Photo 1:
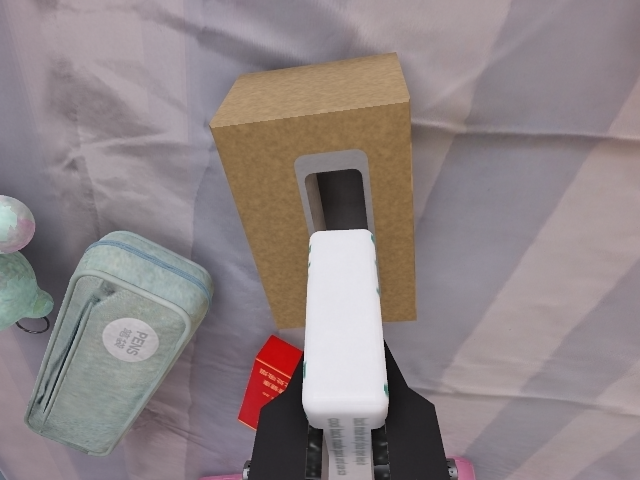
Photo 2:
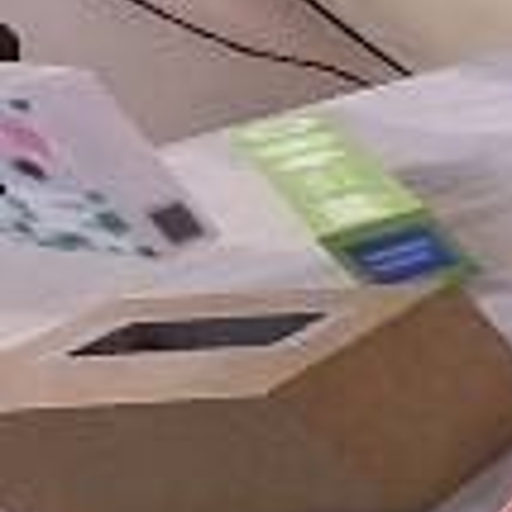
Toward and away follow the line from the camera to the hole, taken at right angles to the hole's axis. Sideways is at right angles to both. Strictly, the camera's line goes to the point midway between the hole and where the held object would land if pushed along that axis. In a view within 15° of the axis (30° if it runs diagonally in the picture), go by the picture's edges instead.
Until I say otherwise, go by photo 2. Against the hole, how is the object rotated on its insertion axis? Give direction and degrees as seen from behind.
Clockwise 5°
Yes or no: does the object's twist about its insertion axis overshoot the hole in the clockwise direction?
Yes
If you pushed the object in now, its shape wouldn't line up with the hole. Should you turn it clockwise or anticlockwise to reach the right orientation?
Turn it anticlockwise.
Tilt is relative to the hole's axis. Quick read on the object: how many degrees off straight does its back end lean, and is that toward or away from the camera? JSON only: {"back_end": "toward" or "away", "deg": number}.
{"back_end": "toward", "deg": 7}
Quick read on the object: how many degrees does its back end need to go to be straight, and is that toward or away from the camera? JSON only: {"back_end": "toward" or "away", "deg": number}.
{"back_end": "away", "deg": 7}
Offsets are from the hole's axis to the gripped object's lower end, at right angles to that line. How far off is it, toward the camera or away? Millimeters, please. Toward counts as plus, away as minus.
-4 mm
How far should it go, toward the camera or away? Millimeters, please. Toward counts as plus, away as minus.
+4 mm
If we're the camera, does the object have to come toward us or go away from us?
toward us
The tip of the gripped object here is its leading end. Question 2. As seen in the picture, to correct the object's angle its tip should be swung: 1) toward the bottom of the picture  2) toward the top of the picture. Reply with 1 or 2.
2
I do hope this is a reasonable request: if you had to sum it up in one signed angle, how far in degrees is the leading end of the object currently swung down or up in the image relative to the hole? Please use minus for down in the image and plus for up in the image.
-6°
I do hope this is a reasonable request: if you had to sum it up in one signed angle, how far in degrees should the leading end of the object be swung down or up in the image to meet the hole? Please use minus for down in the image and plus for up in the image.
+6°
